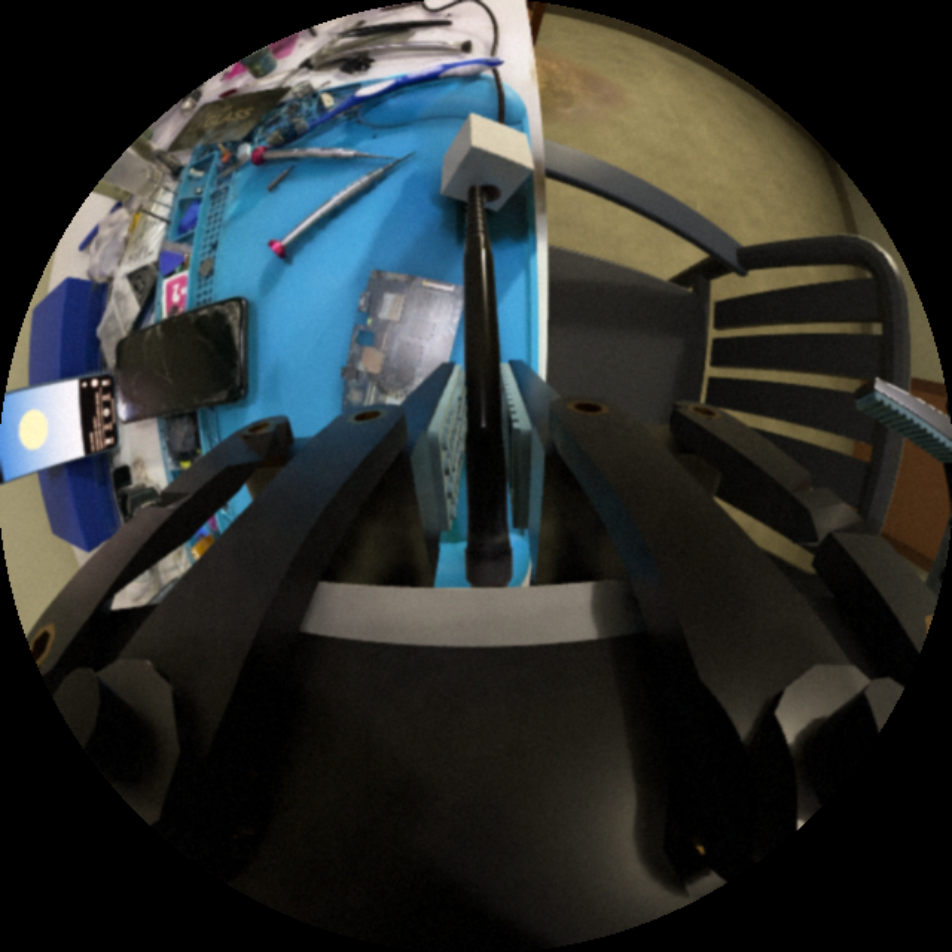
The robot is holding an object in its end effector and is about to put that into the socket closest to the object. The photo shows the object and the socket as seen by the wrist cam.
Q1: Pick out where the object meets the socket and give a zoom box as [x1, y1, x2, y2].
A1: [390, 110, 540, 260]
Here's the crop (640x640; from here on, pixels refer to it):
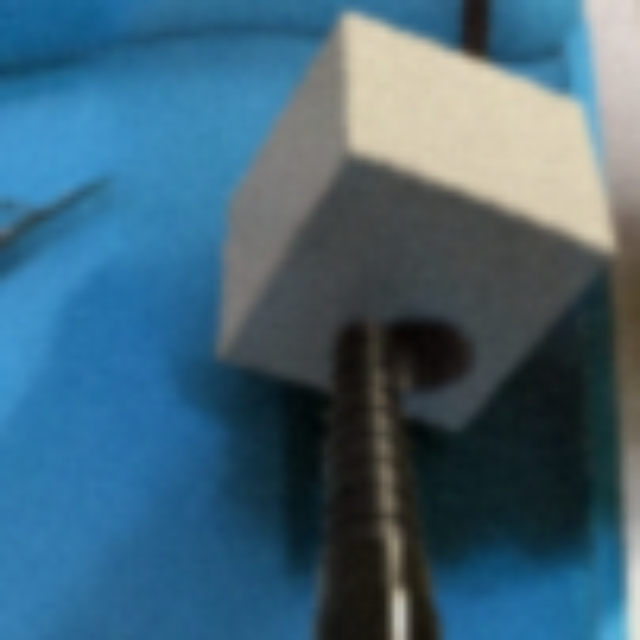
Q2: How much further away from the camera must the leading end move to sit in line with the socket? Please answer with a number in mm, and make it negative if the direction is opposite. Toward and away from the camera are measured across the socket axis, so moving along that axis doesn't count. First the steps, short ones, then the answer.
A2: Leading end at [361, 335], socket at [418, 355]
Gap along the axis ≈ 3.5 mm
Pushed straight in, it lands at [361, 316]
Its miss has a component of 40.6 px closer to the camera
Scale that way ≈ 6.26 px/mm
Offset = 40.6 / 6.26 = 6.5 mm
So: 6.5
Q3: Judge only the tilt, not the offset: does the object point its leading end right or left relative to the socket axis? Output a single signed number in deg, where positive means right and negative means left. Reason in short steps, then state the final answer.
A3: Leading end at [361, 335]
30 mm back along its center line: [371, 526]
If it were straight, that would be at [367, 518]
The difference has a component of 3.7 px right
At about 10.48 px/mm, that's 3.7 / 10.48 = 0.4 mm
Its rear end leans asin(0.4 / 30) = 1° that way, so its leading end points left
So: -1
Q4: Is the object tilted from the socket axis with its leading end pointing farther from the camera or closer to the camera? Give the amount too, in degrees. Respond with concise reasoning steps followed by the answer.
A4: If it were straight, the object would be seen about 39° from end-on
It's seen about 42° from end-on
Its rear end leans 42 - 39 = 3° farther from the camera, so its leading end points closer to the camera
So: Closer, 3 degrees
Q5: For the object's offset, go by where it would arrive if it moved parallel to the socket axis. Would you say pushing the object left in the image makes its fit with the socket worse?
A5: Yes
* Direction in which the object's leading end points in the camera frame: [-0.03, -1.00, -0.03]
